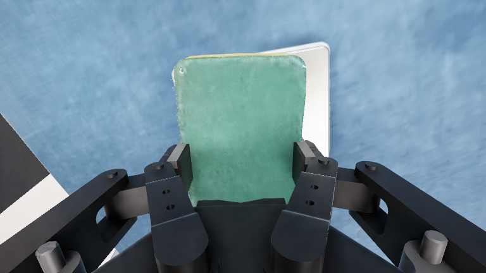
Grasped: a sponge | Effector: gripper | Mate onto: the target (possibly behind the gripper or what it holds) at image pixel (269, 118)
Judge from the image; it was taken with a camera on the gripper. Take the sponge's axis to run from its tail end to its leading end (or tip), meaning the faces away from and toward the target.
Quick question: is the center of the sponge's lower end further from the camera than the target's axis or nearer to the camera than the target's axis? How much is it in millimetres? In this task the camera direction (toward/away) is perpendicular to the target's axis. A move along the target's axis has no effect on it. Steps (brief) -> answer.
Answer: Leading end at [240, 138], target at [269, 118]
Gap along the axis ≈ 38.7 mm
Pushed straight on, it lands at [241, 116]
Its miss has a component of 4.1 px nearer to the camera
Scale that way ≈ 1.11 px/mm
Offset = 4.1 / 1.11 = 3.7 mm
Answer: Nearer, 3.7 mm
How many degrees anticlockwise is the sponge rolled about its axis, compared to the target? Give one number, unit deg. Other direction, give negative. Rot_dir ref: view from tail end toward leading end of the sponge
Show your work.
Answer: Across its leading end, its midline runs from [189, 139] to [292, 137]
Matched to the target, that would run from [190, 145] to [292, 130]
So it's rolled about 8° clockwise
Answer: -8
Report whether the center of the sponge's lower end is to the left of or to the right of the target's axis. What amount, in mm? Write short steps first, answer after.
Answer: Leading end at [240, 138], target at [269, 118]
Gap along the axis ≈ 38.7 mm
Pushed straight on, it lands at [241, 116]
Its miss has a component of 27.8 px to the left
Scale that way ≈ 1.21 px/mm
Offset = 27.8 / 1.21 = 23.0 mm
Answer: Left, 23.0 mm
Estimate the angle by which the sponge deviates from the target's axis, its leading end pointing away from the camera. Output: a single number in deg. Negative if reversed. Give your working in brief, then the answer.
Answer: If it were straight, the sponge would be seen about 28° from end-on
It's seen about 20° from end-on
Its tail end leans 28 - 20 = 8° nearer to the camera, so its leading end points further from the camera
Answer: +8
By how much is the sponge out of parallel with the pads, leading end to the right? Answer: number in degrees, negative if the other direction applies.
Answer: +2
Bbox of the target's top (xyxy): [197, 44, 330, 174]
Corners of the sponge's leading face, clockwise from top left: [179, 55], [295, 51], [289, 205], [197, 206]
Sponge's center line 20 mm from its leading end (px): [239, 149]
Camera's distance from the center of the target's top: 19.6 cm
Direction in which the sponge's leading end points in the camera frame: [0.02, -0.34, 0.94]
